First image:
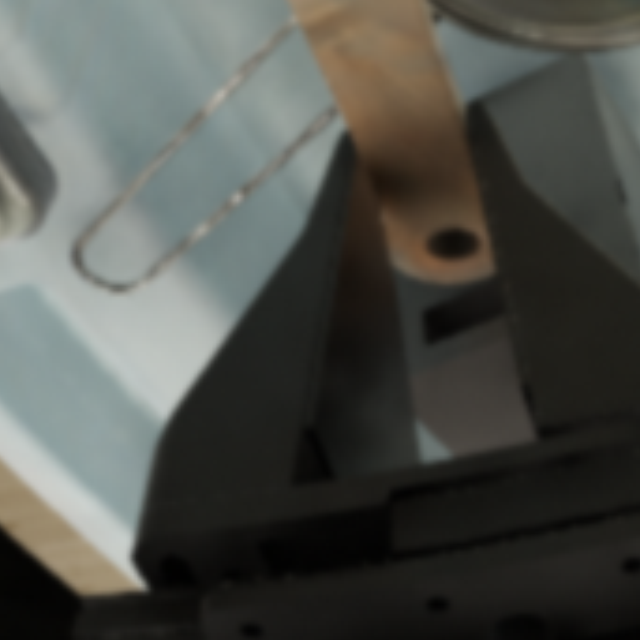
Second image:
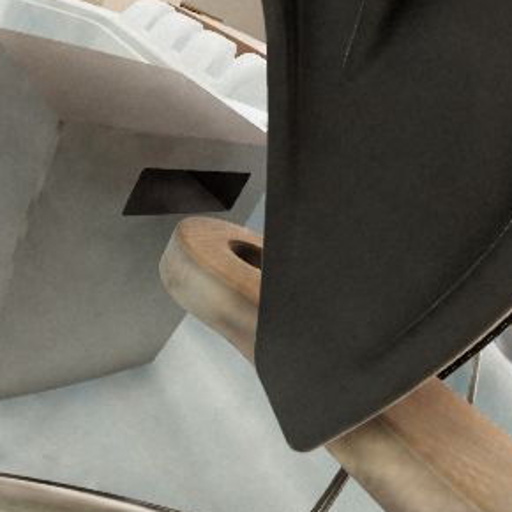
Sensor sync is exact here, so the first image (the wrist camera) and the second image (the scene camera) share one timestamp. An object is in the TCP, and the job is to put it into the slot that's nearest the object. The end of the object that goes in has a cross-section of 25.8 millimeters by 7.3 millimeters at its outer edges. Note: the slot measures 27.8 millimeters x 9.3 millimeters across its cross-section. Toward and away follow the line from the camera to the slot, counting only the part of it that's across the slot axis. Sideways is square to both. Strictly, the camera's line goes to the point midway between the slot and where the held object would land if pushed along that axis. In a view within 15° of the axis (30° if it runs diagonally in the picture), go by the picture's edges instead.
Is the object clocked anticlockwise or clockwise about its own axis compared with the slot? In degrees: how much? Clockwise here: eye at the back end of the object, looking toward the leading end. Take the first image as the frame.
Clockwise, 4°
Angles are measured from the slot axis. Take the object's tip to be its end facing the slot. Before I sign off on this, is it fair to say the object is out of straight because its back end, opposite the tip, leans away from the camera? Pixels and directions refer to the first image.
No
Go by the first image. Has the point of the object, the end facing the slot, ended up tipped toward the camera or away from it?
Away from it
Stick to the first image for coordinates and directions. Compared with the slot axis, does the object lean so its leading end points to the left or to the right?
Left
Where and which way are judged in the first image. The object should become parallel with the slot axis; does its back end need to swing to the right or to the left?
Left
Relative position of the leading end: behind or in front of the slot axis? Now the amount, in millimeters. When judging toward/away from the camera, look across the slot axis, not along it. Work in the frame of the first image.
Behind, 4.8 mm
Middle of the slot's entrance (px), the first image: (489, 301)
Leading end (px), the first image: (468, 266)
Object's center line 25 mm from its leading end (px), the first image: (437, 190)
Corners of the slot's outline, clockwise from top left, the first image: (422, 310), (552, 255), (560, 290), (425, 347)
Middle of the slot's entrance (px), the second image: (193, 192)
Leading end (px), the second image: (203, 235)
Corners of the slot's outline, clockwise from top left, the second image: (143, 167), (252, 172), (230, 210), (120, 216)
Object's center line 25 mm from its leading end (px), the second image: (295, 324)
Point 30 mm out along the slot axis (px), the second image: (317, 314)
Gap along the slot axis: 5.8 mm
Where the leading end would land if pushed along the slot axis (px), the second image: (184, 214)
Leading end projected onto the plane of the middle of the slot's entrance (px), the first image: (483, 284)
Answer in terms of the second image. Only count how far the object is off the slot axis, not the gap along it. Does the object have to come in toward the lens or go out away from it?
in
